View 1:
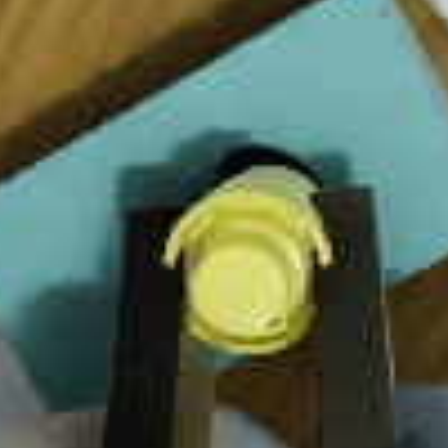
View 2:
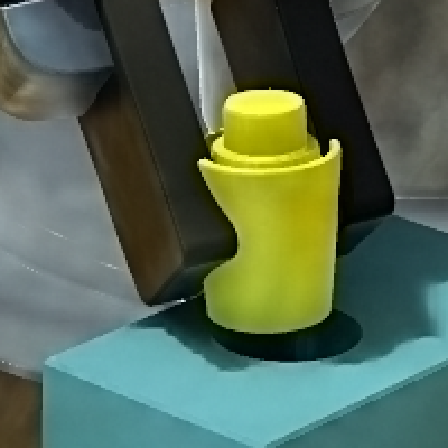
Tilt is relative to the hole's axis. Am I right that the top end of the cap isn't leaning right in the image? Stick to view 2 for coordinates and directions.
Yes

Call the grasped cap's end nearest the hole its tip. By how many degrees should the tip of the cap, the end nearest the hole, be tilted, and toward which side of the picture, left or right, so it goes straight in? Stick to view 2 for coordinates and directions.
3° to the left

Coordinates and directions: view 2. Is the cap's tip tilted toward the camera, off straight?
Yes.

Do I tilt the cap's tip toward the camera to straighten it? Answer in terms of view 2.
No.

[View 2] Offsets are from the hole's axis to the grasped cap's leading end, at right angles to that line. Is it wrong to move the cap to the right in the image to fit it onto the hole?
No

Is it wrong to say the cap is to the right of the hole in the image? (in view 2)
Yes
